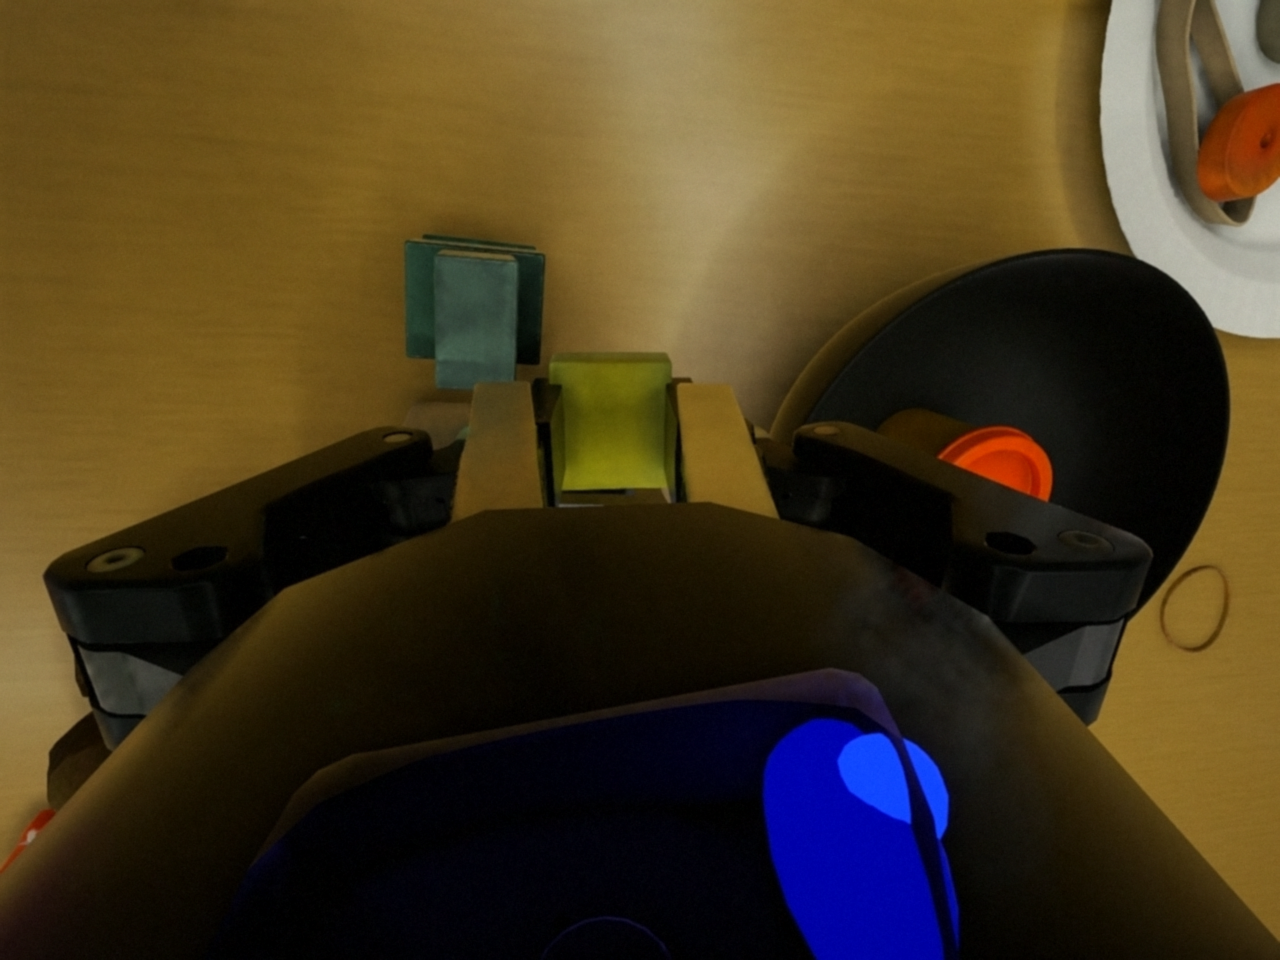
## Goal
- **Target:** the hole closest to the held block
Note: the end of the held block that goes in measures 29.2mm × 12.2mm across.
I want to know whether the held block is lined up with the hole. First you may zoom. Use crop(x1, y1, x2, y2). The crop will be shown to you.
crop(470, 330, 810, 670)
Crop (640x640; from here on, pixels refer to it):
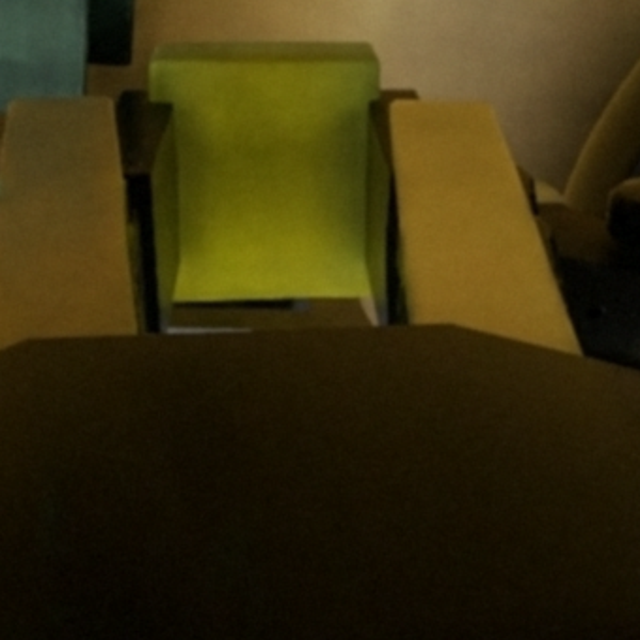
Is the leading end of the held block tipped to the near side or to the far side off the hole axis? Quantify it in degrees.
0°
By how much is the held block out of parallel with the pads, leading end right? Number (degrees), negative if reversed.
0
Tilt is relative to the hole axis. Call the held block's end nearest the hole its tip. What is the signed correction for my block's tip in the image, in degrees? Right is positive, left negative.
-5°
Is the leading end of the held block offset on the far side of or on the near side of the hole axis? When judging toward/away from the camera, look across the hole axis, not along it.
near side
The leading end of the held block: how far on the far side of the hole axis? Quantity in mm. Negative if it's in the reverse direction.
-10.1
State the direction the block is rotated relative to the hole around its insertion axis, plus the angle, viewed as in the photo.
clockwise, 8°
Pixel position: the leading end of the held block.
[266, 287]
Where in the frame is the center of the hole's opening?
[194, 287]
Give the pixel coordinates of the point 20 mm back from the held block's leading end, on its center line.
[264, 145]
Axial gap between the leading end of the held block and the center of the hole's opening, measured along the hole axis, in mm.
4.7 mm
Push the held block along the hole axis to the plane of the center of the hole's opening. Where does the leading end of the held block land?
[264, 319]
